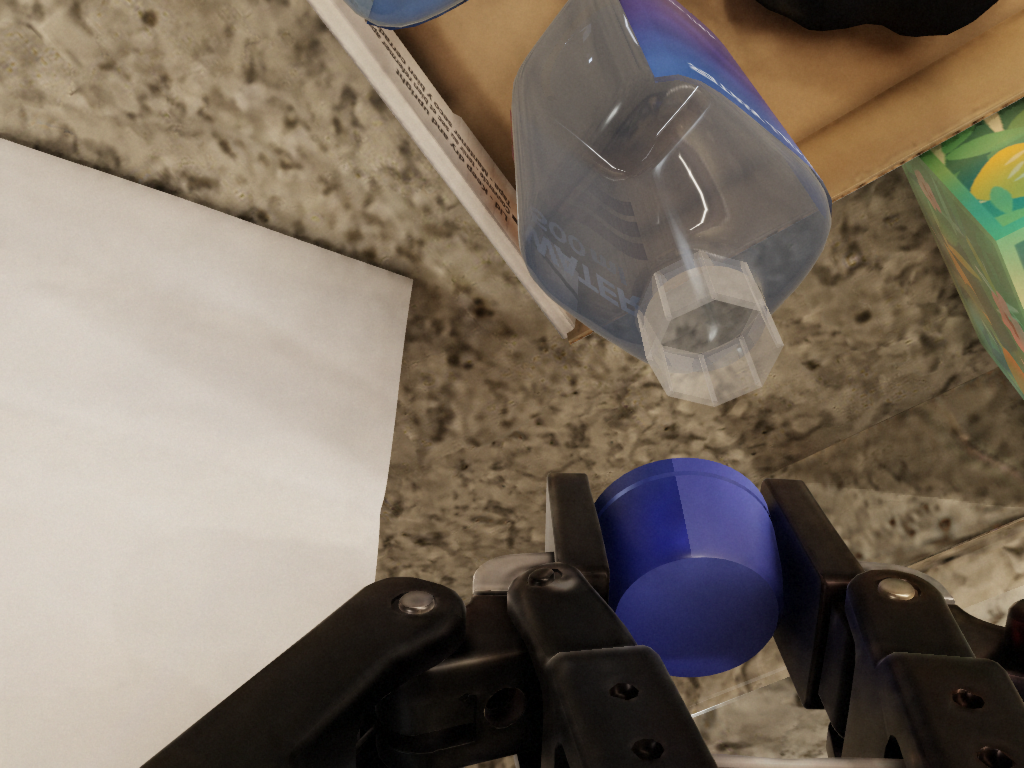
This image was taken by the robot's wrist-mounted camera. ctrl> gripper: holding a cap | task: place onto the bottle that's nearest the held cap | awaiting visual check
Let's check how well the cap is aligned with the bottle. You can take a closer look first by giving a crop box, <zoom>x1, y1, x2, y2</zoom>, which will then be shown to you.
<zoom>380, 288, 860, 768</zoom>
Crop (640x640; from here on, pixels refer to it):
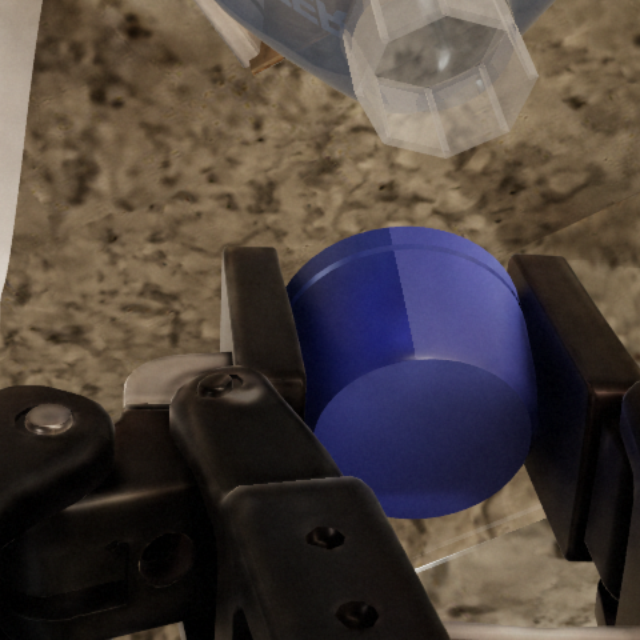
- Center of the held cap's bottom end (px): (395, 322)
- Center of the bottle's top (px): (446, 85)
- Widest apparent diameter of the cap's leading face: 247 px
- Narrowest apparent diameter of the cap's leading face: 189 px
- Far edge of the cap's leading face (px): (420, 409)
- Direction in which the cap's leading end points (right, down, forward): [0.01, -0.51, 0.86]
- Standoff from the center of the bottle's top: 33.9 mm
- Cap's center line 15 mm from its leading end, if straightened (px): (412, 409)

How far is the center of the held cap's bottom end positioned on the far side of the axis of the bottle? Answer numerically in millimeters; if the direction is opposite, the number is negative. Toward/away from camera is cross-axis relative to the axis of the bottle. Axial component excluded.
+10.5

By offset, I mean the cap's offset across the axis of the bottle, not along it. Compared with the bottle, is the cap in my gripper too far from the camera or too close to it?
It's too far from the camera.

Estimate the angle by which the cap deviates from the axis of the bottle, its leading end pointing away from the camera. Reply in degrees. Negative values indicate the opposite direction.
+4.1
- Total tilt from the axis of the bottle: 4.2°
